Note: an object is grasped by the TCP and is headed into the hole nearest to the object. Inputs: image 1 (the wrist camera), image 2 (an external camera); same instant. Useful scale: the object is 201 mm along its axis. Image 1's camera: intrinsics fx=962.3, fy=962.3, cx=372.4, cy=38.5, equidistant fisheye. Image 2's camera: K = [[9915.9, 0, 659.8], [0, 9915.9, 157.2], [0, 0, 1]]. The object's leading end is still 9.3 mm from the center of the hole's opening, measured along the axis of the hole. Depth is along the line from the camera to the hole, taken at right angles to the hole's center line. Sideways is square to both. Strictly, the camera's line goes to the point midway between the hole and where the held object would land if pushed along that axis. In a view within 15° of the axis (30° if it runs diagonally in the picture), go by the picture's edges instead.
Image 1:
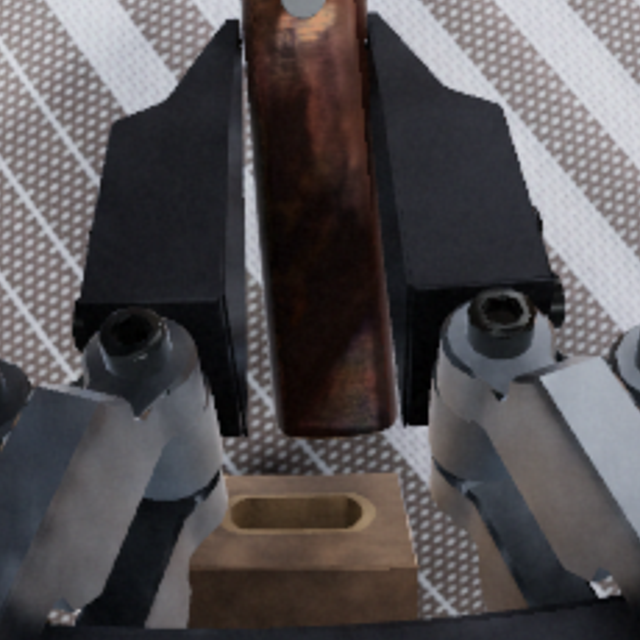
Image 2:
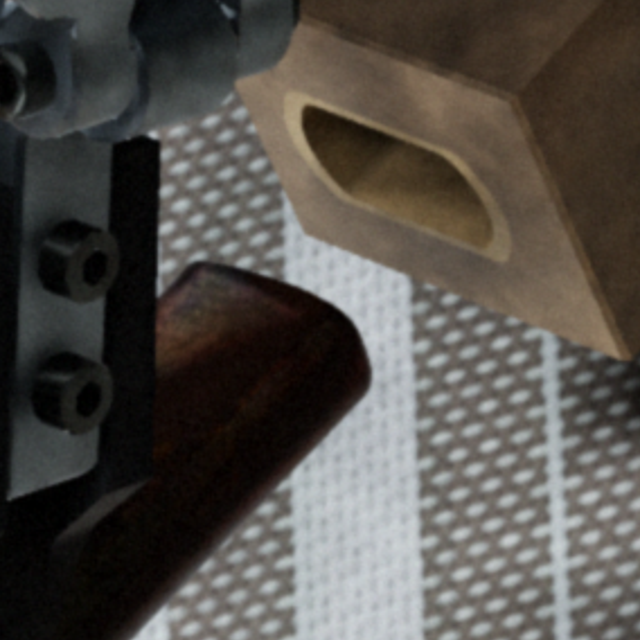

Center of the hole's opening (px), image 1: (295, 512)
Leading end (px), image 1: (337, 431)
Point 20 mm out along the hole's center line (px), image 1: (291, 383)
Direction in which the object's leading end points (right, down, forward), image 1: [0.06, 1.00, 0.07]
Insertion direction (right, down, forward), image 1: [0.01, 1.00, -0.02]
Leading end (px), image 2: (295, 310)
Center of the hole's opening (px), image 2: (396, 176)
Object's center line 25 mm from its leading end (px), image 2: (96, 521)
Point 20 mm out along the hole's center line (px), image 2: (233, 356)
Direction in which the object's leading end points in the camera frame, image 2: [0.58, -0.63, 0.51]
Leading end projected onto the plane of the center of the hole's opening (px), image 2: (370, 227)
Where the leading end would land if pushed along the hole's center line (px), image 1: (339, 487)
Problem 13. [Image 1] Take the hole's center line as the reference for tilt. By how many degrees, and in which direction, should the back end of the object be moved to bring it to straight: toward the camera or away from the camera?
5°, away from the camera
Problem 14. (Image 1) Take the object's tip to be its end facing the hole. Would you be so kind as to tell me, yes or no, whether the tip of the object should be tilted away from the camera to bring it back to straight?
No
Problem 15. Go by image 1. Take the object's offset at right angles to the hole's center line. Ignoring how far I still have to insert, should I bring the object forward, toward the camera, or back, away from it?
I should bring it forward.
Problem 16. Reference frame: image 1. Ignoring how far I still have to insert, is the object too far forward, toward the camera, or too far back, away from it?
It's too far back.
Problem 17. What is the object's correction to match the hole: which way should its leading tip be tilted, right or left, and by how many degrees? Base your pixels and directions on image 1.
Left, 3 degrees
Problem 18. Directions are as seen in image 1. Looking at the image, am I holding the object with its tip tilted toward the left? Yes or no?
No
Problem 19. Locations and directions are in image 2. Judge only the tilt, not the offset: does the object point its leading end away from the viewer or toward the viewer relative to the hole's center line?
Away
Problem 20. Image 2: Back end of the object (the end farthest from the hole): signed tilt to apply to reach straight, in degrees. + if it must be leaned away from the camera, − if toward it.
6°
